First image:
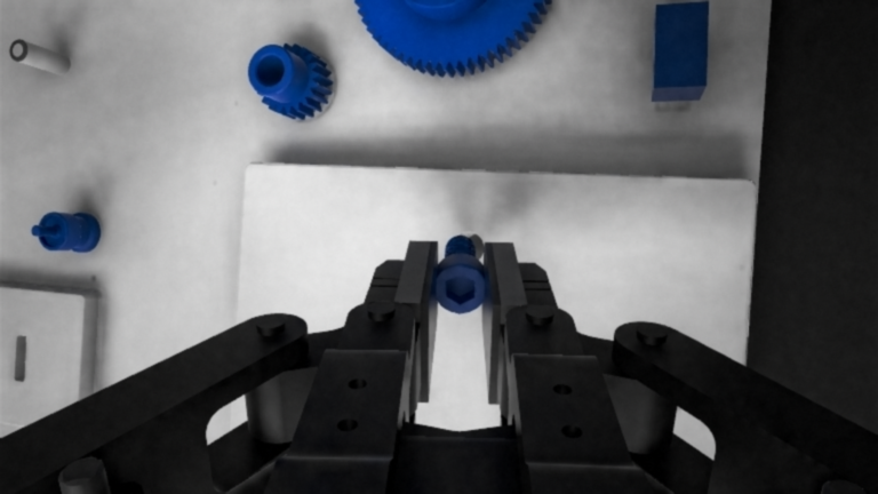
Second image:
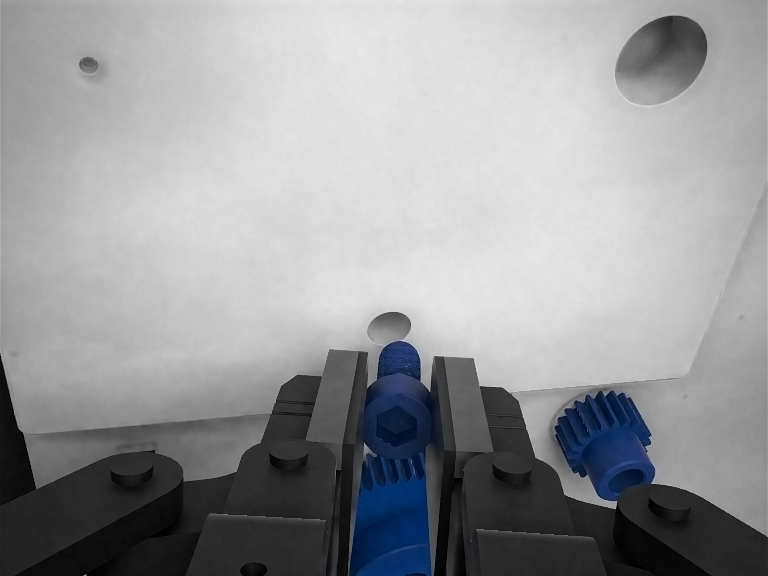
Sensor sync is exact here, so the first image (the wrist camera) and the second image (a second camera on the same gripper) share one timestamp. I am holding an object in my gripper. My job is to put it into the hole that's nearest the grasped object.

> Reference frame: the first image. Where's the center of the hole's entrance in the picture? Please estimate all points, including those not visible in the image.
(468, 247)

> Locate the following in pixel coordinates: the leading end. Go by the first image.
(460, 248)

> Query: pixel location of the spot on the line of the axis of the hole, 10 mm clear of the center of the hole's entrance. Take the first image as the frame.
(460, 247)

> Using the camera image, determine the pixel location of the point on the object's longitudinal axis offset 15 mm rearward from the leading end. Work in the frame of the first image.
(460, 268)

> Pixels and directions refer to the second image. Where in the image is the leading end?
(399, 360)

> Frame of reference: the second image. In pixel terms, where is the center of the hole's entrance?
(389, 329)

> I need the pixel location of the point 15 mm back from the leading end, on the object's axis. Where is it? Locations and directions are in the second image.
(398, 393)

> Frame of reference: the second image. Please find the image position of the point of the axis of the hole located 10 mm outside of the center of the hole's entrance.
(399, 362)

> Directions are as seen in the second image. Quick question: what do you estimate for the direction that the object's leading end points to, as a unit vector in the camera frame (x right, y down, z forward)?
[0.03, -0.32, 0.95]

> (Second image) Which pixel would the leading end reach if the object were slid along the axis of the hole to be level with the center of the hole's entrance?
(389, 328)

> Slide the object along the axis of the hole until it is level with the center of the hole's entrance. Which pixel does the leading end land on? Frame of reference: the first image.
(468, 249)

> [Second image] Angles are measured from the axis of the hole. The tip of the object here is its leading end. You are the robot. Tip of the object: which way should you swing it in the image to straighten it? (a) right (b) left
b

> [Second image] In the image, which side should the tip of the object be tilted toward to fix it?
Left

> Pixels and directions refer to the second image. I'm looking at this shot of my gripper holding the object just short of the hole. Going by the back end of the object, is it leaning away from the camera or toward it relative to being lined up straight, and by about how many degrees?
Toward the camera, 23°

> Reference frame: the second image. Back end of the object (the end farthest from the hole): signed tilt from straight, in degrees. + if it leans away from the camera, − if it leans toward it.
-23°

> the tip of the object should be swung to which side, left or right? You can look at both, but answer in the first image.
right
